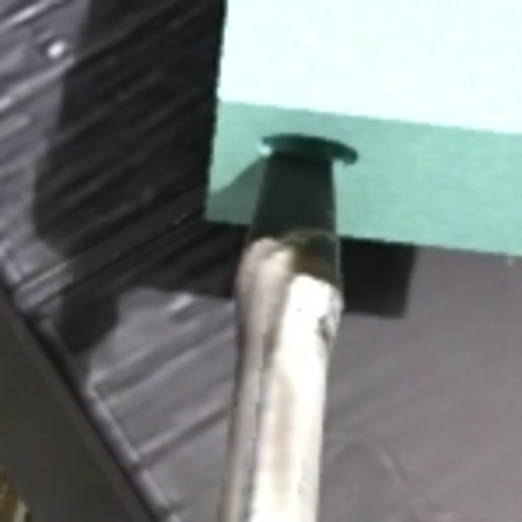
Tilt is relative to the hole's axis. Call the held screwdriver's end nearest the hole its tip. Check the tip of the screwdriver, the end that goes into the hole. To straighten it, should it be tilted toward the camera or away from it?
Toward the camera
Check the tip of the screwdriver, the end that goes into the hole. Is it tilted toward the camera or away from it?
Away from it
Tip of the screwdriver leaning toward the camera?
No
